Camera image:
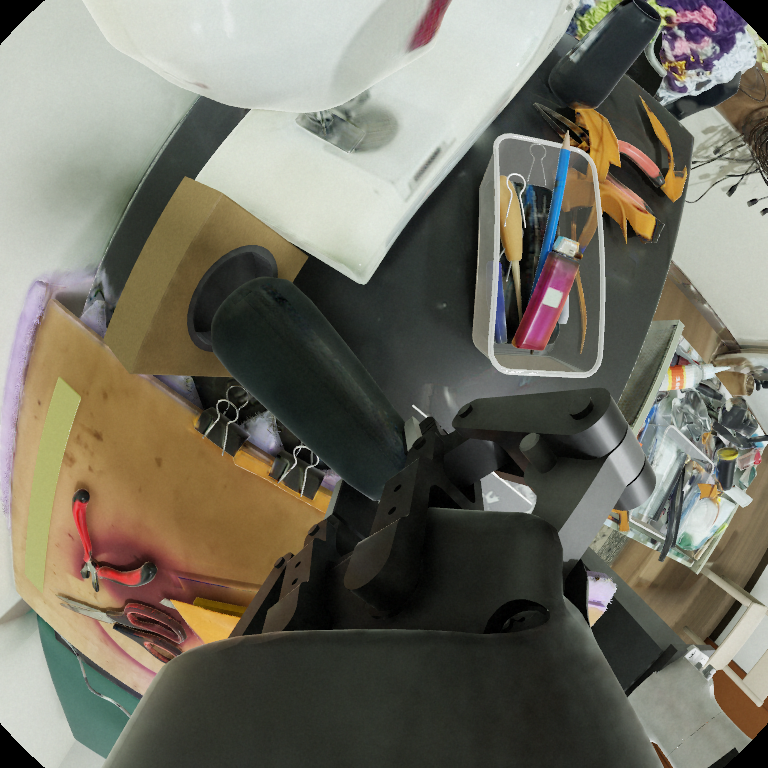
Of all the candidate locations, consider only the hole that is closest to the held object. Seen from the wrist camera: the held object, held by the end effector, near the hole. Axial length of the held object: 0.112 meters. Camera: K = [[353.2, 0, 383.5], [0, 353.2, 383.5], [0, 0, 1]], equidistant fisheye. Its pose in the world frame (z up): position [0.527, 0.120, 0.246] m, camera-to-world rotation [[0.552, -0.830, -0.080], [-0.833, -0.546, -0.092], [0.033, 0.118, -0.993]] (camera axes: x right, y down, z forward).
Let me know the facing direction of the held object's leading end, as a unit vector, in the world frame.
[0.21, 0.96, -0.16]
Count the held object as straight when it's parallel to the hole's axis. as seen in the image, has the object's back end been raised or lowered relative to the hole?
it's been lowered.
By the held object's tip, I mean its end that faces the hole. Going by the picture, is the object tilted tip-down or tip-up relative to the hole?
tip-up
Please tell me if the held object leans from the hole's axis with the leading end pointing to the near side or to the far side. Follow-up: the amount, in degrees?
Near side, 9 degrees
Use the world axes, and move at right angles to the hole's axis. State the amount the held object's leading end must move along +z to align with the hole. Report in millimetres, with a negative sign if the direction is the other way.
-0.1
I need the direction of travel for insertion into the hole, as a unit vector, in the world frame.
[0.00, 0.96, -0.28]
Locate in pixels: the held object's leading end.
(243, 307)
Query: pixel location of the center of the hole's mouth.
(235, 300)
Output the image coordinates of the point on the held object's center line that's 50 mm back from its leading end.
(308, 380)
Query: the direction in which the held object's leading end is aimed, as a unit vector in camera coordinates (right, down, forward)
[-0.69, -0.72, 0.05]
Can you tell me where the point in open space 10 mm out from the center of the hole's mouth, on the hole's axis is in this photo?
(248, 309)
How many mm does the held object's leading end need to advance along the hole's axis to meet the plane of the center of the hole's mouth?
6.9 mm
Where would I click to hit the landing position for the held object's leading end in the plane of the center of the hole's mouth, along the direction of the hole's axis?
(235, 301)
